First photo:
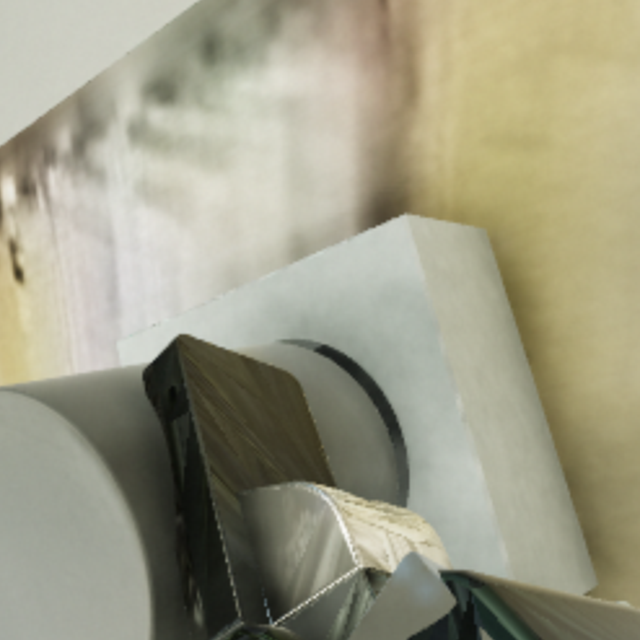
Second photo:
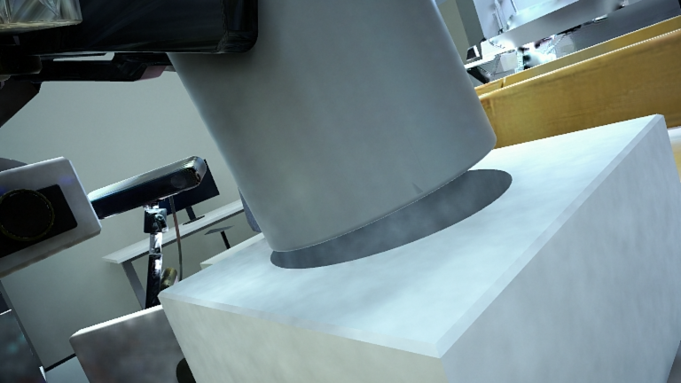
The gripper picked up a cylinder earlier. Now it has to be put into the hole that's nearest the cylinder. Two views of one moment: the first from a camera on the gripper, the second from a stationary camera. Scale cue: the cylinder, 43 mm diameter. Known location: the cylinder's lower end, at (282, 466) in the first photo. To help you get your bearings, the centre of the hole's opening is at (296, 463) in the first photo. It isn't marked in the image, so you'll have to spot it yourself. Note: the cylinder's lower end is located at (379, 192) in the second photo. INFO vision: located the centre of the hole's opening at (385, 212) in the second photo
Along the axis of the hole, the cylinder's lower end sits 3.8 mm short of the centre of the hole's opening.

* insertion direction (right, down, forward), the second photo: [0.34, 0.93, 0.14]
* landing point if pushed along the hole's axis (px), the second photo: (386, 211)
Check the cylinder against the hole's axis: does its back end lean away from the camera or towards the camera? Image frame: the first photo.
towards
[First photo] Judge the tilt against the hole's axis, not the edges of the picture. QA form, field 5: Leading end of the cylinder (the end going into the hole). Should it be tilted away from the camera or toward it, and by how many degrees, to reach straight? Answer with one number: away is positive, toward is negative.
-4°
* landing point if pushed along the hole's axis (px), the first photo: (294, 463)
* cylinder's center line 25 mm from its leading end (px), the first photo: (196, 500)
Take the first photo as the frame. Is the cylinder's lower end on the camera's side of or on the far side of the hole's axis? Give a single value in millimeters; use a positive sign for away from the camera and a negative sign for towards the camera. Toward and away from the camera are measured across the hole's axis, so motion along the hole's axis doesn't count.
0.4
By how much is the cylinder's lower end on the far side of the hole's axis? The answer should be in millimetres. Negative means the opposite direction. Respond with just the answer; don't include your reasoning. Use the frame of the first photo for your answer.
0.4
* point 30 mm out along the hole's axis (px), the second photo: (327, 49)
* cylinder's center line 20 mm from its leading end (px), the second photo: (329, 89)
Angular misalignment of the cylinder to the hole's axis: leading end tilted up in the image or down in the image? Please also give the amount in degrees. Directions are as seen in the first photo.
5° up
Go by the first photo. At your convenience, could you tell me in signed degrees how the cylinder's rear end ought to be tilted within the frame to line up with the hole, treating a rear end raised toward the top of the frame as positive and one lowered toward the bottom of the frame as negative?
+5°
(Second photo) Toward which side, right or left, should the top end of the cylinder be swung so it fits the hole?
right
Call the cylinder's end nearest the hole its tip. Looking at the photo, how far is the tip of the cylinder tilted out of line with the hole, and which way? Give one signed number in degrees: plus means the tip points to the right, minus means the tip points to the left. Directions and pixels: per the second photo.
7°
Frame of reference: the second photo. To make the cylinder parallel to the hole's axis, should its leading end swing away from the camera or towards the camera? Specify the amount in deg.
1° away
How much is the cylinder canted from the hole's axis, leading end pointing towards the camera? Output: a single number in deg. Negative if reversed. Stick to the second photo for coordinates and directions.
1
